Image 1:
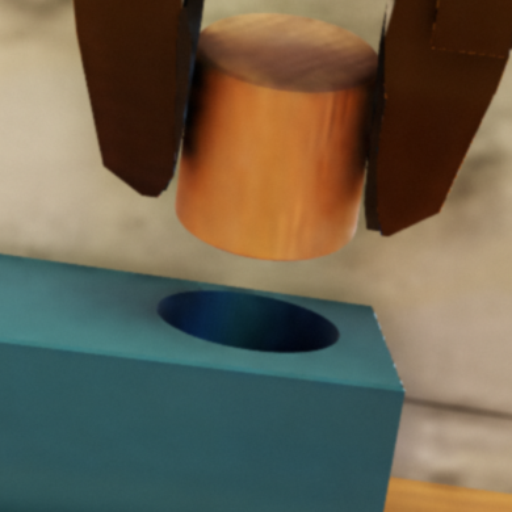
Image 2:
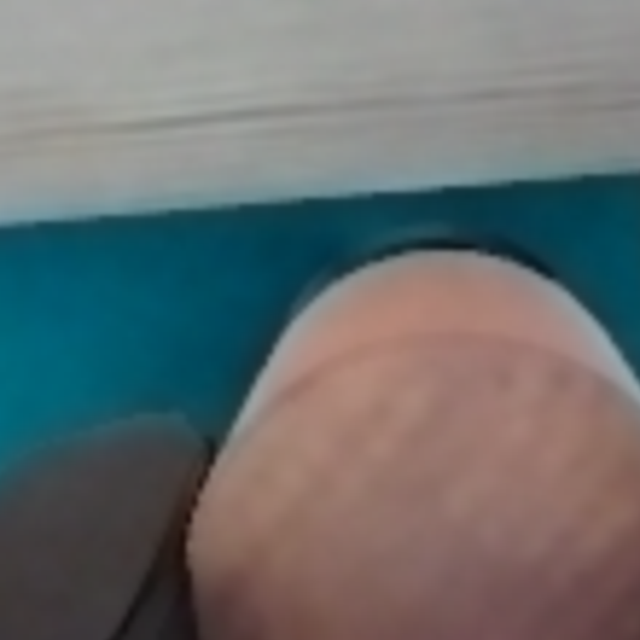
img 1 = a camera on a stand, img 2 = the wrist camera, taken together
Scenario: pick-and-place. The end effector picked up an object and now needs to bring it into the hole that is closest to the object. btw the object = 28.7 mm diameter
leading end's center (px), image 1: (265, 218)
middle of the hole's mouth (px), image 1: (248, 320)
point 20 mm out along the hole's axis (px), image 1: (267, 201)
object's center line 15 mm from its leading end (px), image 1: (276, 133)
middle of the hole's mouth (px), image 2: (437, 395)
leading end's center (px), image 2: (445, 444)
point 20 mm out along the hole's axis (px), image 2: (444, 406)
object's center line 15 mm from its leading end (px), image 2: (449, 511)
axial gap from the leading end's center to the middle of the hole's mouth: 18.0 mm
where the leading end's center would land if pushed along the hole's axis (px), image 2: (439, 427)
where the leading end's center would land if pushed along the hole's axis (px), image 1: (247, 326)
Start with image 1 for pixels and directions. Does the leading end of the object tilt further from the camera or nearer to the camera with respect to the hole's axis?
further
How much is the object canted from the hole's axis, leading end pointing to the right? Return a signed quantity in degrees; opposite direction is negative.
+1
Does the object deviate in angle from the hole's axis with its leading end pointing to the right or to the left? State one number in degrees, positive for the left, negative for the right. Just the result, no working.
-1
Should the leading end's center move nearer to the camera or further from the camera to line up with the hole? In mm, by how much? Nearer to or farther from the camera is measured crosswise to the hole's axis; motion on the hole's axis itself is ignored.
further, 2.9 mm
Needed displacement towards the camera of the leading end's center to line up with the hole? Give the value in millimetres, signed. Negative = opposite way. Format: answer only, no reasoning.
-2.9
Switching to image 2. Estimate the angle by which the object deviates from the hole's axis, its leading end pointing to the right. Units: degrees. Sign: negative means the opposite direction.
+1
